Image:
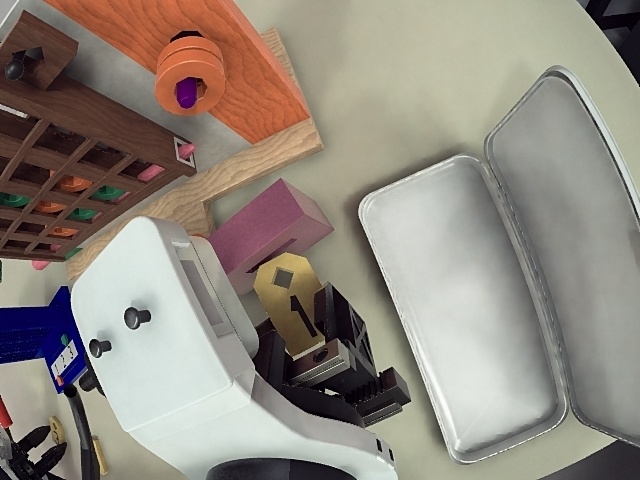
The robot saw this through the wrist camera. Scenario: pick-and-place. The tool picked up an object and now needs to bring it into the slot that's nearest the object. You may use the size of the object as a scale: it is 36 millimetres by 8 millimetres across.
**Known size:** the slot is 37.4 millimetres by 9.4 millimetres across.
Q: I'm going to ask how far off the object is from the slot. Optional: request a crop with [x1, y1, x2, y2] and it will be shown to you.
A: [240, 210, 400, 370]
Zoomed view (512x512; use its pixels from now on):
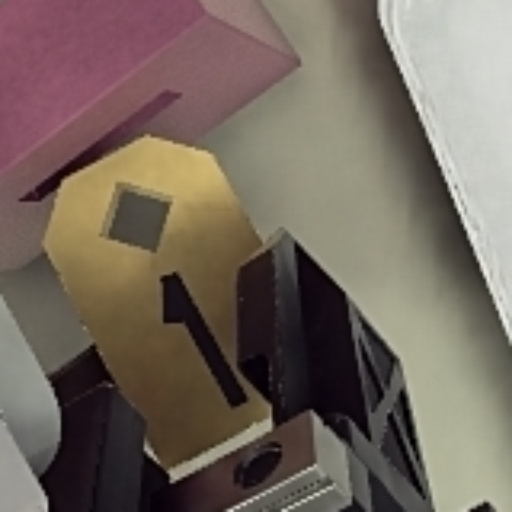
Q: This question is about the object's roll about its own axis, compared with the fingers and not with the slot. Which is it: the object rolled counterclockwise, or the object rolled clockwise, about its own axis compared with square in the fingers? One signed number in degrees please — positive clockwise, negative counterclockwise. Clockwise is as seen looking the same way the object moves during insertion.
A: 20
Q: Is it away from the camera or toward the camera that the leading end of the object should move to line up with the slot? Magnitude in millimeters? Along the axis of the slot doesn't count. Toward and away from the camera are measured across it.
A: Can't tell exactly from this view: somewhere between 4.0 mm toward and 6.0 mm away. I'd look again from closer, or from another side.
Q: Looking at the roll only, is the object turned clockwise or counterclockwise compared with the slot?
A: clockwise
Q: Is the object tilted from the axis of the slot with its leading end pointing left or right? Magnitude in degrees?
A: right, 3°
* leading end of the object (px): (107, 161)
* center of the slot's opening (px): (99, 148)
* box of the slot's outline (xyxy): [16, 89, 183, 201]
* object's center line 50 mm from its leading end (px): (234, 393)
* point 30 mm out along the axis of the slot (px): (180, 281)
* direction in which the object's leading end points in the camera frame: [-0.49, -0.84, 0.25]
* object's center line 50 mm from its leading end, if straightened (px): (245, 386)
